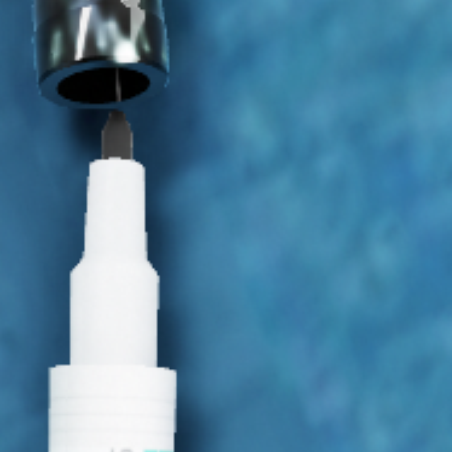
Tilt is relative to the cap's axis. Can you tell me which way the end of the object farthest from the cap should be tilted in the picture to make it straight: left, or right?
Right

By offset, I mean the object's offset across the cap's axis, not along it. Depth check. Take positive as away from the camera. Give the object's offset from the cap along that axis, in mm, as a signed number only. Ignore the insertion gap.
+1.8

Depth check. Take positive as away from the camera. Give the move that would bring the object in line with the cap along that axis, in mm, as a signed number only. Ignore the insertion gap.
-1.8

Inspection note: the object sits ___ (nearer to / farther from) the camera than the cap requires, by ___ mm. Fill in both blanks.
Farther from, 1.8 mm

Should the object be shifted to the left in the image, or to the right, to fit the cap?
It should be shifted to the left.
